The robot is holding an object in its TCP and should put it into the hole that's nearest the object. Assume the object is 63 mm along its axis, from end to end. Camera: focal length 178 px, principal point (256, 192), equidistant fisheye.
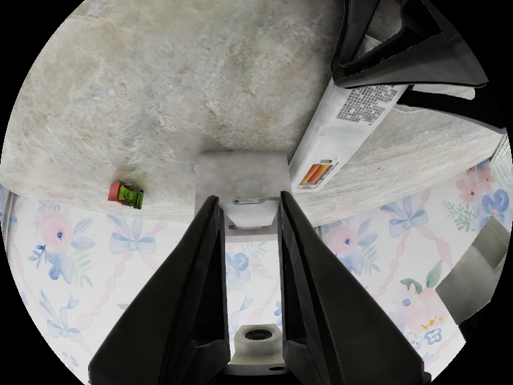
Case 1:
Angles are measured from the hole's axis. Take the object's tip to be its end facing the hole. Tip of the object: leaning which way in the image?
Right
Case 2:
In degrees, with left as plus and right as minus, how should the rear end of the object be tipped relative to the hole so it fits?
-6°
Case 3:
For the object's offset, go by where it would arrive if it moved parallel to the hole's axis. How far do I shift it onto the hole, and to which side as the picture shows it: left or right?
6.4 mm to the left
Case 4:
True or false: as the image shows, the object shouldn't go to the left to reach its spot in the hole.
False
